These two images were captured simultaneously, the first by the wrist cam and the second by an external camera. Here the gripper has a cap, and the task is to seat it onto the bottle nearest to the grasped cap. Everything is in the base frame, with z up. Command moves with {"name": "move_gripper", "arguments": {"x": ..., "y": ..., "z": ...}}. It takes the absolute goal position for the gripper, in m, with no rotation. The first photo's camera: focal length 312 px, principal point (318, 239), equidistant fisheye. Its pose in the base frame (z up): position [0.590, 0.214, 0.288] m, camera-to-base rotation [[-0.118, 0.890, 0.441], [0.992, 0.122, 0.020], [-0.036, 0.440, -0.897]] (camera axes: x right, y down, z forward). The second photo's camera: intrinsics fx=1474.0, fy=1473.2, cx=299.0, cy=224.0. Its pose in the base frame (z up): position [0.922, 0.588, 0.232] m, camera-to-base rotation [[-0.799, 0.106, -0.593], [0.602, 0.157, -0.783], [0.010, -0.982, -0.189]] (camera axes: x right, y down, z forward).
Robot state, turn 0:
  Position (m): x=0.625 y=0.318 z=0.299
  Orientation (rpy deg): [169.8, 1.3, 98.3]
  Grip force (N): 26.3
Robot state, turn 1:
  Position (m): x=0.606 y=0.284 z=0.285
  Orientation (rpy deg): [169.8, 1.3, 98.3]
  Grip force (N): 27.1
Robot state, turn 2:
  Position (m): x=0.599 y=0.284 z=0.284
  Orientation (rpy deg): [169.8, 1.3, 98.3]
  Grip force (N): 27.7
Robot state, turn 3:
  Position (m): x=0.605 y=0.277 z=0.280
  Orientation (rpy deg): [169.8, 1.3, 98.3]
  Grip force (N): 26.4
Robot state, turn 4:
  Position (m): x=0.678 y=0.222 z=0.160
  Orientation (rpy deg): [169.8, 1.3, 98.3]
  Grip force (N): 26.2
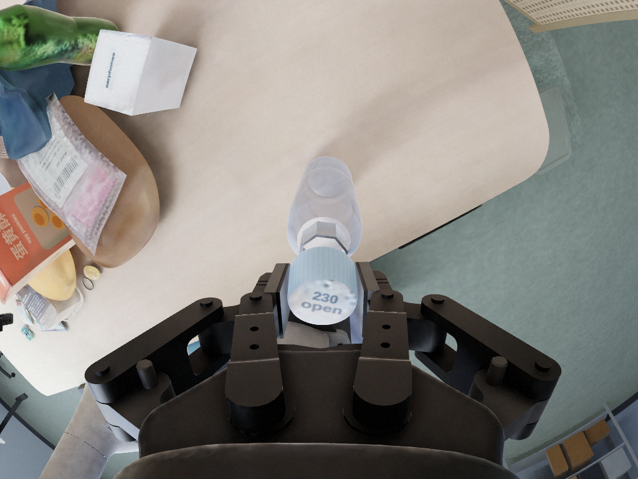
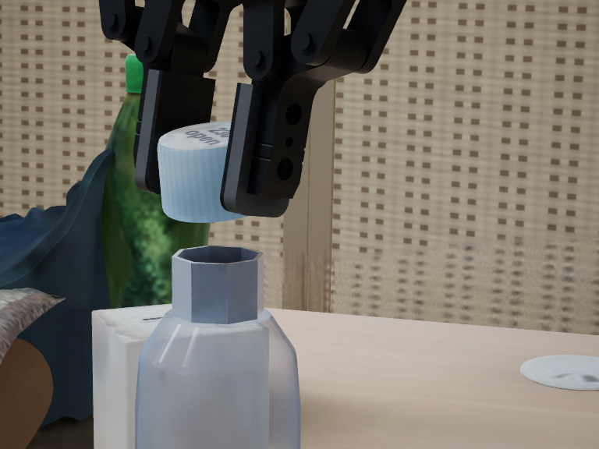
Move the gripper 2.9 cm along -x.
{"name": "move_gripper", "arguments": {"x": 0.649, "y": 0.222, "z": 0.160}}

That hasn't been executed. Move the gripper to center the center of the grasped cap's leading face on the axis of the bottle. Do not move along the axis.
{"name": "move_gripper", "arguments": {"x": 0.678, "y": 0.222, "z": 0.160}}
